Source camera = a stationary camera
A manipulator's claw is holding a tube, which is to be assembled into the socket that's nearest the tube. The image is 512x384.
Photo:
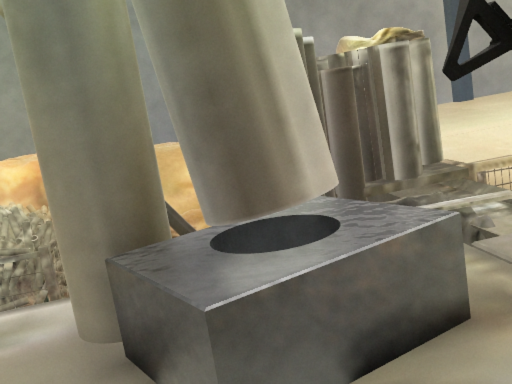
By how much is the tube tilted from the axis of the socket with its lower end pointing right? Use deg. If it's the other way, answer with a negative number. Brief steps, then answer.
Lower end at (271, 201)
50 mm back along its center line: (224, 53)
If it were straight, that would be at (247, 47)
The difference has a component of 23.1 px left
At about 3.17 px/mm, that's 23.1 / 3.17 = 7.3 mm
Its top leans asin(7.3 / 50) = 8° that way, so its lower end points right
Answer: 8
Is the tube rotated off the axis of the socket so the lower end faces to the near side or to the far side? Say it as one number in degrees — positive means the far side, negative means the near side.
-3
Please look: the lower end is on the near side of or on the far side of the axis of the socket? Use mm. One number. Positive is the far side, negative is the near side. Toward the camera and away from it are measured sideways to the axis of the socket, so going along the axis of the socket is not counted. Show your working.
Lower end at (271, 201), socket at (274, 232)
Gap along the axis ≈ 13.4 mm
Pushed straight in, it lands at (278, 240)
Its miss has a component of 8.8 px to the near side
Scale that way ≈ 0.76 px/mm
Offset = 8.8 / 0.76 = 11.6 mm
Answer: -11.6
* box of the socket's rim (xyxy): [209, 214, 340, 253]
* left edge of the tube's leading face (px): (206, 222)
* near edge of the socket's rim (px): (277, 250)
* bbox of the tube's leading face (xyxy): [205, 179, 338, 226]
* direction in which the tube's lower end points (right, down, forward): [0.30, 0.95, 0.12]
